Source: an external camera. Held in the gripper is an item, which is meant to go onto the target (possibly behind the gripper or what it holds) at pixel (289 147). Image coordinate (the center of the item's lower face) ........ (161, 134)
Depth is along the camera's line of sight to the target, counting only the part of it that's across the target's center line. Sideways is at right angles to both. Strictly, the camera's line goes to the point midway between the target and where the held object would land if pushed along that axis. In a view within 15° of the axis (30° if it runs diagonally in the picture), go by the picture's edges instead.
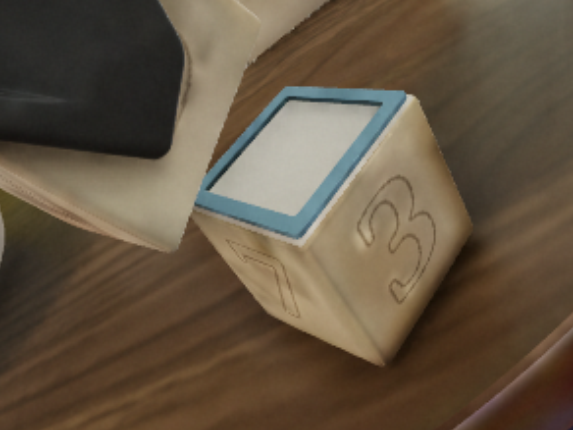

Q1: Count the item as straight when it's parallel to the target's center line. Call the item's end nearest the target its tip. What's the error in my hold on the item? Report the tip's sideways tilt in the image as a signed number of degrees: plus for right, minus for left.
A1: 20°
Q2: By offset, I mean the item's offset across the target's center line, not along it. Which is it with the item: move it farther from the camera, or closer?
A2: Move it farther from the camera, 2.5 mm.
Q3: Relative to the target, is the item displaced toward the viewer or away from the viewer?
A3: Toward the viewer
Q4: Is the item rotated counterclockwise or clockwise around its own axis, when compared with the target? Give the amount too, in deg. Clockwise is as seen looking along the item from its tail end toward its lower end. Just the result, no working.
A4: 5° counterclockwise
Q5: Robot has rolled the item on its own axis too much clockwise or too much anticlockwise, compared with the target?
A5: anticlockwise
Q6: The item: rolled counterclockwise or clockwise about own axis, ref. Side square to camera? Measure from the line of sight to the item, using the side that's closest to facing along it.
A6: counterclockwise
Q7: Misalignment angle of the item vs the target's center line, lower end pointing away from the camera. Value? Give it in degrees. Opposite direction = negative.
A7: 8
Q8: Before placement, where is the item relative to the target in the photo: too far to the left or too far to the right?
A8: It's too far to the left.
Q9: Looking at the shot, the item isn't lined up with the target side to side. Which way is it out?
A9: Left
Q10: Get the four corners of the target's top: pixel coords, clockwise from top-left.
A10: (285, 85), (412, 88), (295, 236), (179, 201)
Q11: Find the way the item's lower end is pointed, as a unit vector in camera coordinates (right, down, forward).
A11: [0.65, 0.42, 0.64]
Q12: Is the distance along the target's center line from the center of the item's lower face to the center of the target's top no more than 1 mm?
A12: no
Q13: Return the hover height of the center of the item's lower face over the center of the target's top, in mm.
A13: 14.7
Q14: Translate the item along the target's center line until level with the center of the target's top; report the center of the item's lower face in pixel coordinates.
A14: (221, 209)
